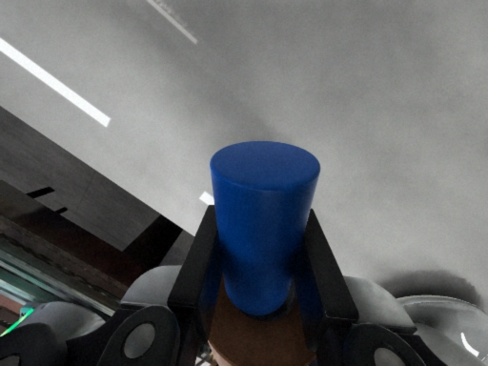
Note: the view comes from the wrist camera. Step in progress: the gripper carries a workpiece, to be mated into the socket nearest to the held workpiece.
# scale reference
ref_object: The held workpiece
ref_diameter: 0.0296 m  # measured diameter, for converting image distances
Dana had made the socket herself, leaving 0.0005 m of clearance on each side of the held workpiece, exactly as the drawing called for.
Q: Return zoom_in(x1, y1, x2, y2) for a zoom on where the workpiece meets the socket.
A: zoom_in(150, 116, 400, 366)
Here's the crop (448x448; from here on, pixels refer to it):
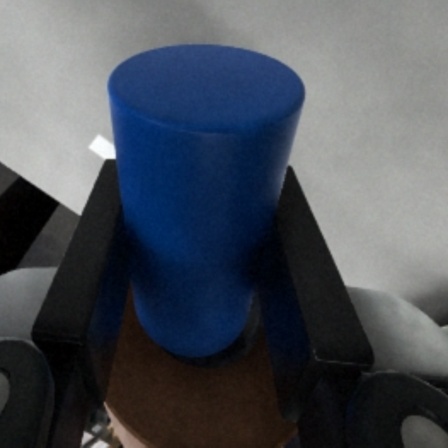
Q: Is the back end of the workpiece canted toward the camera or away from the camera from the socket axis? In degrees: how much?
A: 3 degrees away
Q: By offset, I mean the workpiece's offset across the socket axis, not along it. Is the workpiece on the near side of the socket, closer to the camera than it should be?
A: Yes
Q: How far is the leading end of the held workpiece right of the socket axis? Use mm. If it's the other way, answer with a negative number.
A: -2.9
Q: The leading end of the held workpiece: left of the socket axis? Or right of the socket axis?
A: Left
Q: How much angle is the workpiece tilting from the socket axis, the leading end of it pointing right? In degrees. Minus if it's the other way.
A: 1
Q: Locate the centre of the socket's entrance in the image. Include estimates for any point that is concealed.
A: (201,291)
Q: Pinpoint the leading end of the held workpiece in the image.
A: (191,290)
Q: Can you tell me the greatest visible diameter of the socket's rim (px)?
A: 124
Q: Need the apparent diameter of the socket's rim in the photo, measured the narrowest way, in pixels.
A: 112
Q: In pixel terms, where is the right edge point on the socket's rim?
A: (260,304)
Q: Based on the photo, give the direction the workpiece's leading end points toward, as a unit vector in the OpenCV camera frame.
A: [0.01, 0.84, 0.53]
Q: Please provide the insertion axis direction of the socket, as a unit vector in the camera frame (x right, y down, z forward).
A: [-0.01, 0.81, 0.58]
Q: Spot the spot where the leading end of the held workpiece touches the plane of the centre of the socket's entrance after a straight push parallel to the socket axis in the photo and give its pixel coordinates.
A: (190,296)
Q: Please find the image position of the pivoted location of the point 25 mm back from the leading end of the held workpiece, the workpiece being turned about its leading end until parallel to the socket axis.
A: (196,232)
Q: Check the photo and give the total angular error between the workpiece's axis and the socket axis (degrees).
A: 3
